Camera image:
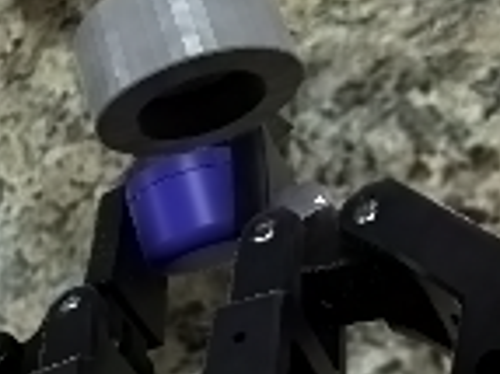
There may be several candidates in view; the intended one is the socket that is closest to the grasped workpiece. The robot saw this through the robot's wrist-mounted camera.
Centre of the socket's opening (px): (202, 107)
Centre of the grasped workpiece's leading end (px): (186, 175)
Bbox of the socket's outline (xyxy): [135, 70, 267, 139]
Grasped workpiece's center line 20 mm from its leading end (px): (211, 254)
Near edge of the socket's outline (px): (194, 78)
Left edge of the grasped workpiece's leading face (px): (126, 194)
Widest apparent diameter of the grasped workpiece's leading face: 126 px
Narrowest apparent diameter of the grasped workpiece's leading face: 42 px
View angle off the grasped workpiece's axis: 70.5°
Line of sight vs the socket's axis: 66.1°
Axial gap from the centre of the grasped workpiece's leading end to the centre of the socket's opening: 13 mm
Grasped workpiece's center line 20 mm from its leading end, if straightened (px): (211, 254)
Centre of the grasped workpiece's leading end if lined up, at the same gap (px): (218, 155)
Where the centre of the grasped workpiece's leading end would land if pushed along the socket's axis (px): (171, 128)
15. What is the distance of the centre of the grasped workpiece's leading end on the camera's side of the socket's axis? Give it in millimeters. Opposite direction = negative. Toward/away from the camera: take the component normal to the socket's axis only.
-6
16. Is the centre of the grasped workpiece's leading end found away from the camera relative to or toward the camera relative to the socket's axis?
Away
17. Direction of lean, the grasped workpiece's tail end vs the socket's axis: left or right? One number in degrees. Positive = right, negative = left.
+0.1
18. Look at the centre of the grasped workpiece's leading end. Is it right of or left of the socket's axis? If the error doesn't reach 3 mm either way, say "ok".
Left
